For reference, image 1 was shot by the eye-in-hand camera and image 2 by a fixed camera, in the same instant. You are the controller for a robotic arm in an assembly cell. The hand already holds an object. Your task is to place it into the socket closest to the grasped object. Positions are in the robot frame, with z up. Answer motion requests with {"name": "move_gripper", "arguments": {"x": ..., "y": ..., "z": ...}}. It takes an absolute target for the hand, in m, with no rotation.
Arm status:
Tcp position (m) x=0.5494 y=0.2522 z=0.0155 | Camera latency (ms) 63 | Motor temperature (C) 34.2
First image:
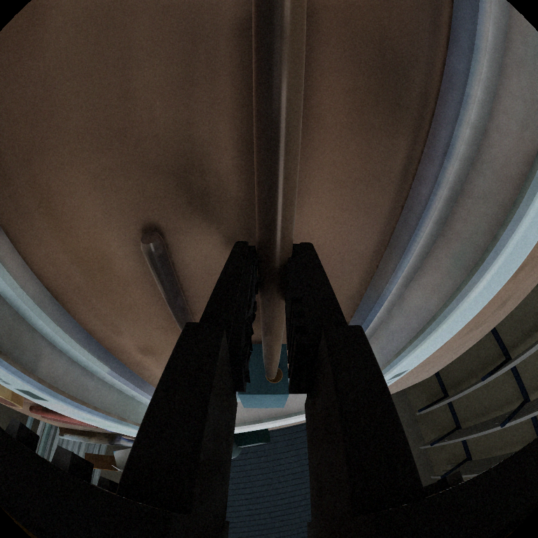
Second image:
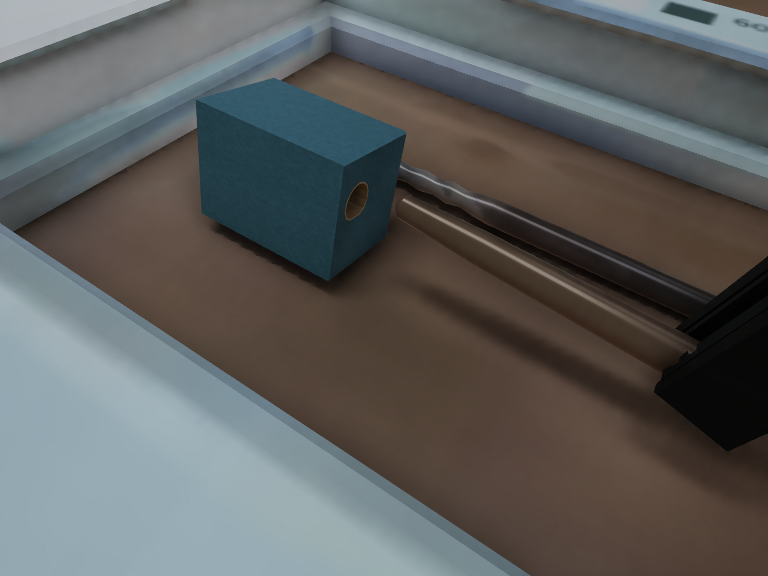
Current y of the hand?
0.2522 m
